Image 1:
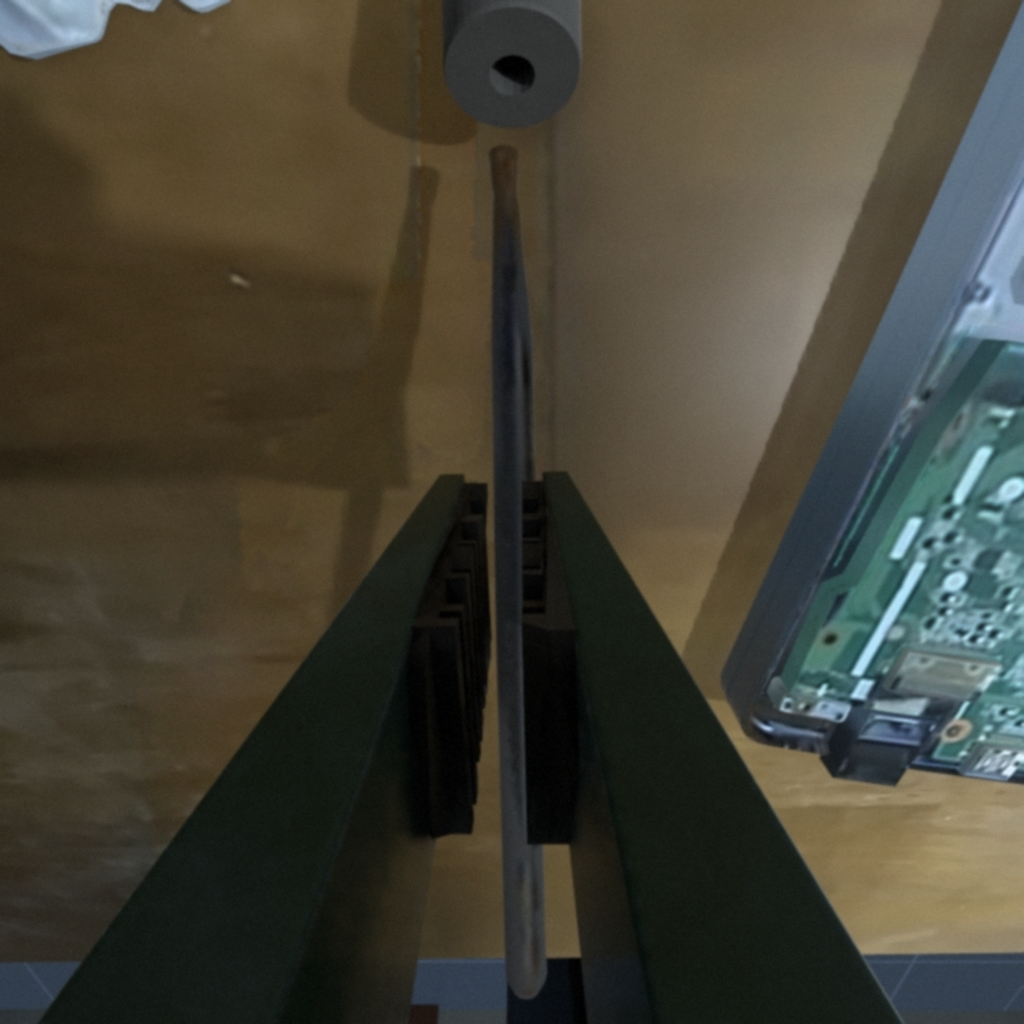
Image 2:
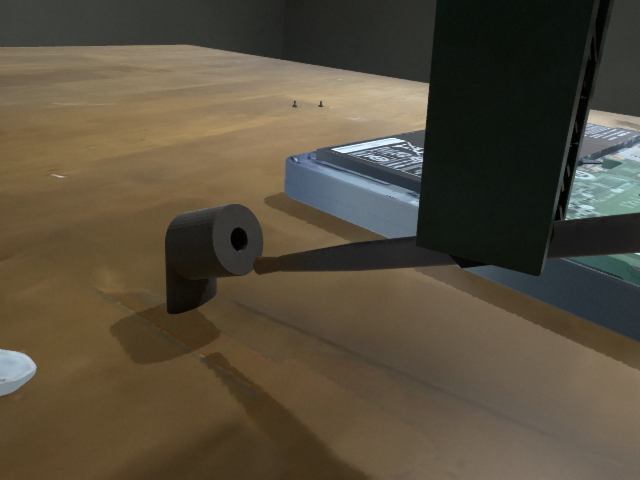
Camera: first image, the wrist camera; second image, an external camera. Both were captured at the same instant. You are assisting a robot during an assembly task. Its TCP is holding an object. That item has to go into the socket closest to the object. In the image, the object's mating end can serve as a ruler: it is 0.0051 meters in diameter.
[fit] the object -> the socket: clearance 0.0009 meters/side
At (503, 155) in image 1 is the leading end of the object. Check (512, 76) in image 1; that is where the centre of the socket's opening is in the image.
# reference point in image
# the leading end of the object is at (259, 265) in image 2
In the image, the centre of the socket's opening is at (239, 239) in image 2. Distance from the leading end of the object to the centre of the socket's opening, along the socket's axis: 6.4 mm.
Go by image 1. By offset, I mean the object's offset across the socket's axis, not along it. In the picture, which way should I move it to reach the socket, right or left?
right
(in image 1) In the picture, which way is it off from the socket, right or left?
left
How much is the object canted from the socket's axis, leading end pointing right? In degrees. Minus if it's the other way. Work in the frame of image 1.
-1
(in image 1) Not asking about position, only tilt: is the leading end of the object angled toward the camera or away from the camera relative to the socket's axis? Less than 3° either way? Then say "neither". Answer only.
neither
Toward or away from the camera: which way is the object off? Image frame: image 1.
Away from the camera
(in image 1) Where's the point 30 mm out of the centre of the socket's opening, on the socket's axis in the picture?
(515, 275)
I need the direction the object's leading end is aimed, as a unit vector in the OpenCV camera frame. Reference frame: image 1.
[-0.03, -1.00, -0.02]
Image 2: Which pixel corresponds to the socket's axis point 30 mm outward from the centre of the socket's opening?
(324, 227)
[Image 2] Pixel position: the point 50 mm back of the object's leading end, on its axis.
(425, 251)
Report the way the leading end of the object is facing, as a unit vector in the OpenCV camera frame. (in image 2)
[-0.81, 0.09, 0.57]
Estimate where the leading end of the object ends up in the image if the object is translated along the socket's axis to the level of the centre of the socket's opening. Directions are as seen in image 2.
(242, 267)
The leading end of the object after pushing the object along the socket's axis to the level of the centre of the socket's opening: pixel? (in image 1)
(502, 117)
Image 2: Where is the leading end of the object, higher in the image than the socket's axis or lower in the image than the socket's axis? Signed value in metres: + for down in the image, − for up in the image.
0.0080
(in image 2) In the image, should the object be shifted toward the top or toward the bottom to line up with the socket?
Toward the top
